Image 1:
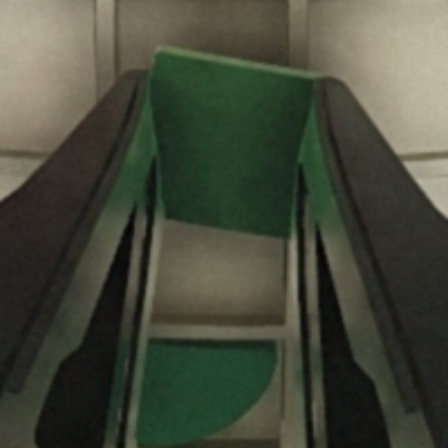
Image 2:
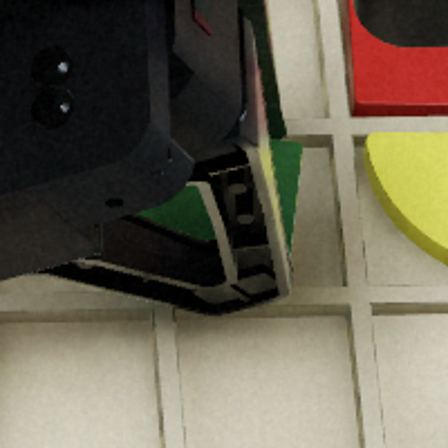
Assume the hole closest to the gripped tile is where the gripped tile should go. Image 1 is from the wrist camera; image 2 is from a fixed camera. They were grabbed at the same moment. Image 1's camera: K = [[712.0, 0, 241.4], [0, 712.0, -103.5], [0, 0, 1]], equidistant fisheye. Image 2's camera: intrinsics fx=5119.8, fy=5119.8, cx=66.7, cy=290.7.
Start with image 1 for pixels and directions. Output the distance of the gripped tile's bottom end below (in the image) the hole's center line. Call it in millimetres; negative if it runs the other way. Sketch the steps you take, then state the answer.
Leading end at [228, 140], hole at [201, 84]
Gap along the axis ≈ 5.3 mm
Pushed straight in, it lands at [229, 130]
Its miss has a component of 46.0 px down in the image
Scale that way ≈ 6.21 px/mm
Offset = 46.0 / 6.21 = 7.4 mm
Answer: 7.4

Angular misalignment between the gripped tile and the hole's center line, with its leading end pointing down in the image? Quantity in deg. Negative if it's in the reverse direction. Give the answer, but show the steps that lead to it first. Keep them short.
Leading end at [228, 140]
10 mm back along its center line: [227, 163]
If it were straight, that would be at [227, 161]
The difference has a component of 2.3 px down in the image
At about 6.92 px/mm, that's 2.3 / 6.92 = 0.3 mm
Its back end leans asin(0.3 / 10) = 2° that way, so its leading end points up in the image
Answer: -2

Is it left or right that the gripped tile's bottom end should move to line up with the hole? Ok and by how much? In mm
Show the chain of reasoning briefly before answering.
Leading end at [228, 140], hole at [201, 84]
Gap along the axis ≈ 5.3 mm
Pushed straight in, it lands at [229, 130]
Its miss has a component of 27.9 px right
Scale that way ≈ 6.49 px/mm
Offset = 27.9 / 6.49 = 4.3 mm
Answer: Left, 4.3 mm

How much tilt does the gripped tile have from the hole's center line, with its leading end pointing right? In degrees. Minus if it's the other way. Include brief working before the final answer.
Leading end at [228, 140]
10 mm back along its center line: [227, 163]
If it were straight, that would be at [227, 161]
The difference has a component of 0.4 px right
At about 7.46 px/mm, that's 0.4 / 7.46 = 0.1 mm
Its back end leans asin(0.1 / 10) = 1° that way, so its leading end points left
Answer: -1

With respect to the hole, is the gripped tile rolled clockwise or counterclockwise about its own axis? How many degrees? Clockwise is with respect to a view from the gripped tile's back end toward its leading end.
Clockwise, 11 degrees

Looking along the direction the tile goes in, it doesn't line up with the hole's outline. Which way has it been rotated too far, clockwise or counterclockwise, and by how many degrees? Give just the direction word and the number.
clockwise 11
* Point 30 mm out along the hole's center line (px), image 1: [185, 139]
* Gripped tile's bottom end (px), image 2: [209, 219]
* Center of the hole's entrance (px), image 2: [252, 211]
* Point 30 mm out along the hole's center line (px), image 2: [274, 108]
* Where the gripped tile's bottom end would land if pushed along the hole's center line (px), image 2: [206, 237]

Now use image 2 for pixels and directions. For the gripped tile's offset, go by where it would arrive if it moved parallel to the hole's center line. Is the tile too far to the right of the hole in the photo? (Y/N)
N
